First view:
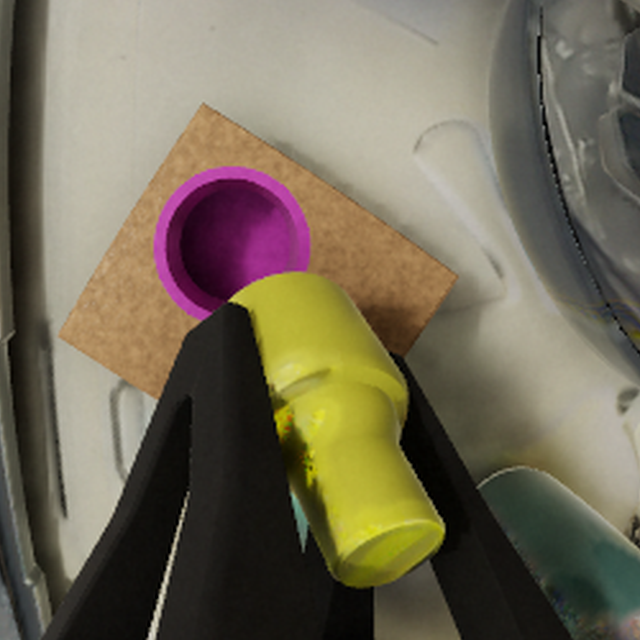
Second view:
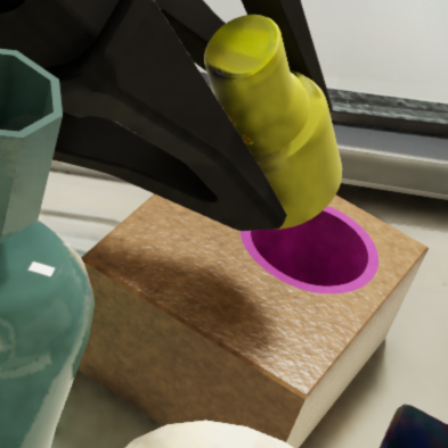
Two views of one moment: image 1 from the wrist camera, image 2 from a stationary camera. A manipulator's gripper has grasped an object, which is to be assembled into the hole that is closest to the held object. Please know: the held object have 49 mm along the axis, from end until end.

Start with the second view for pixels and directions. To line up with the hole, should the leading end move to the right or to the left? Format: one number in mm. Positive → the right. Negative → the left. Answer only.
12.2
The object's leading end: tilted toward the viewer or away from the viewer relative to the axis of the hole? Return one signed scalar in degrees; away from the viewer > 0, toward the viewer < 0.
23
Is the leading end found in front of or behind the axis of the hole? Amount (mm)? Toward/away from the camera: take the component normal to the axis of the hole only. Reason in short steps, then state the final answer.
Leading end at [278, 179], hole at [309, 243]
Gap along the axis ≈ 25.8 mm
Pushed straight in, it lands at [248, 260]
Its miss has a component of 37.5 px toward the viewer
Scale that way ≈ 2.63 px/mm
Offset = 37.5 / 2.63 = 14.3 mm
Final answer: 14.3 mm in front
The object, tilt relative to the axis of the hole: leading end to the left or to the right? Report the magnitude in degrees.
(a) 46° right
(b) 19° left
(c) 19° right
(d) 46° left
c
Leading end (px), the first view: [280, 339]
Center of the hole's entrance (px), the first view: [230, 246]
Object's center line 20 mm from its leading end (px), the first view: [317, 412]
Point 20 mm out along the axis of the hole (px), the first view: [227, 248]
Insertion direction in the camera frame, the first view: [-0.05, -0.19, 0.98]
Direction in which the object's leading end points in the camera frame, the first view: [-0.29, -0.59, 0.76]
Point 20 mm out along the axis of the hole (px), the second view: [334, 182]
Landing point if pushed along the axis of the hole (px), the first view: [275, 320]
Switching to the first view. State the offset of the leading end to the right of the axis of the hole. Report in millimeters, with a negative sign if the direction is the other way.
9.6
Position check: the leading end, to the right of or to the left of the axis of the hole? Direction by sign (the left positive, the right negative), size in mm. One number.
-9.6
